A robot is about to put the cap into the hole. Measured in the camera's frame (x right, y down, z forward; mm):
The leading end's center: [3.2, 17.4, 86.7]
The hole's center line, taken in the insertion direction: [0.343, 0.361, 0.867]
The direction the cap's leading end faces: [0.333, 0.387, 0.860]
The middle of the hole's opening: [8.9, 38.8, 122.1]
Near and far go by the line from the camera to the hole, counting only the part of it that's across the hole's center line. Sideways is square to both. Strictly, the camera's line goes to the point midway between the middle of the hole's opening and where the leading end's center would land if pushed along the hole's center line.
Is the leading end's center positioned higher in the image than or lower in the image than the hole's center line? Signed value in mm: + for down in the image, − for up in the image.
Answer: -9.2
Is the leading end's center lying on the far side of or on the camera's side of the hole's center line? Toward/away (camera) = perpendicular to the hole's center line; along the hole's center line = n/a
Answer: Camera's side
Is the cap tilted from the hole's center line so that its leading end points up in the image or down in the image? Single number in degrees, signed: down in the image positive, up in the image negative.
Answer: 2
